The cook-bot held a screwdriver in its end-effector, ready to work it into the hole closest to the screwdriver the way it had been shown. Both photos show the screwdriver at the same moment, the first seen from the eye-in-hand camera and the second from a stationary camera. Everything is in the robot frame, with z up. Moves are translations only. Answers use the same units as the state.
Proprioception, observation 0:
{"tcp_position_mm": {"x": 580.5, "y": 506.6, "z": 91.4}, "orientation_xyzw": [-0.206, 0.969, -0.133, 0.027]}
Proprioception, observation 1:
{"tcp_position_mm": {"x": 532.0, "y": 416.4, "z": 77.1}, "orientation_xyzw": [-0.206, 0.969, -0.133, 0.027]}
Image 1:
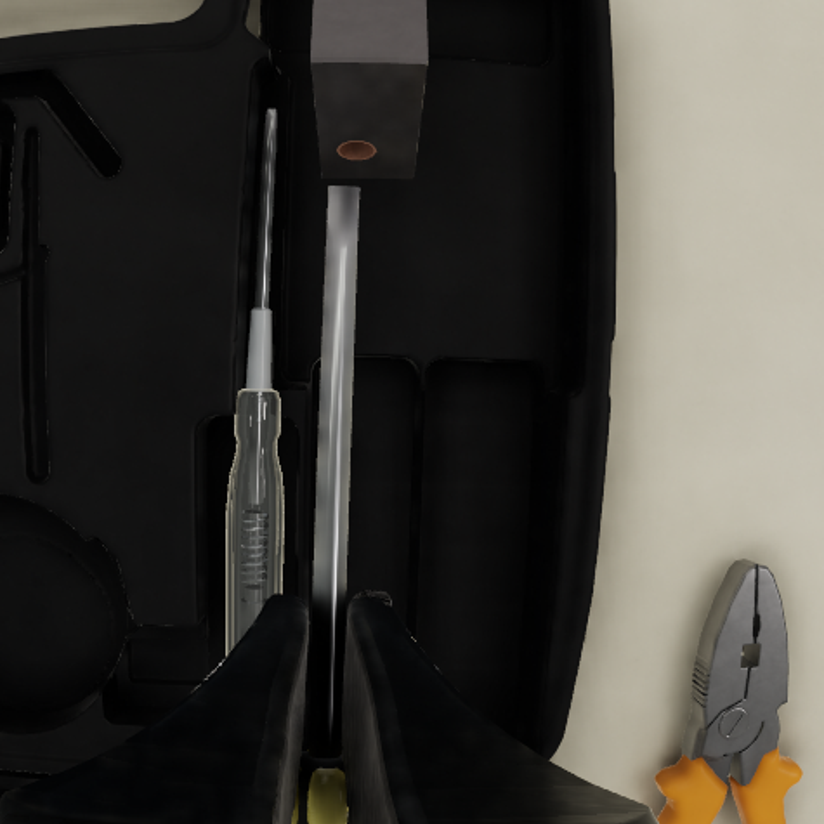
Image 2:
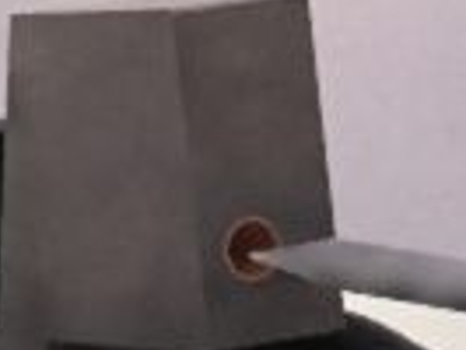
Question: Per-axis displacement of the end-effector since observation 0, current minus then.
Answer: {"x": -48.5, "y": -90.2, "z": -14.3}
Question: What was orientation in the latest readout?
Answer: [-0.206, 0.969, -0.133, 0.027]
